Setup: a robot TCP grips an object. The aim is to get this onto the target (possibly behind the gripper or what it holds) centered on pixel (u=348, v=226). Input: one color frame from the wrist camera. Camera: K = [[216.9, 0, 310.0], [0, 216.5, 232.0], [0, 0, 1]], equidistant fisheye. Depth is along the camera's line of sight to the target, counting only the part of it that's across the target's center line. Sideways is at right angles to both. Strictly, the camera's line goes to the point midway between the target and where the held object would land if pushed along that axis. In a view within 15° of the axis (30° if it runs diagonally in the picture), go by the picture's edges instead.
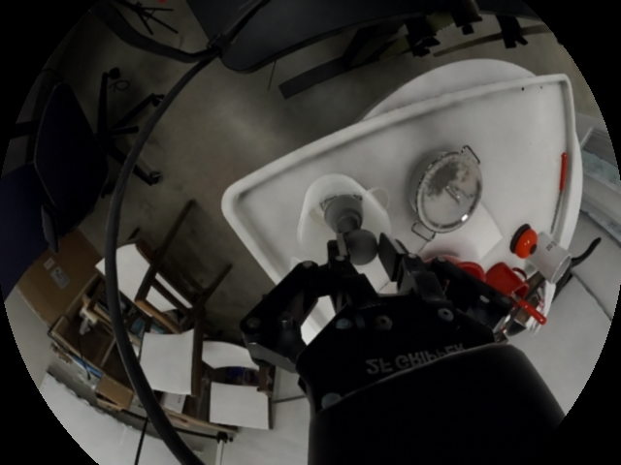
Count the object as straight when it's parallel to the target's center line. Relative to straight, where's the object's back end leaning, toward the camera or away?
It's leaning toward the camera.
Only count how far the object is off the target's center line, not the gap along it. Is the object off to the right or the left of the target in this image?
The right
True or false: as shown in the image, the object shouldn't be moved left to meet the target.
False
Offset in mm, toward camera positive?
-6 mm
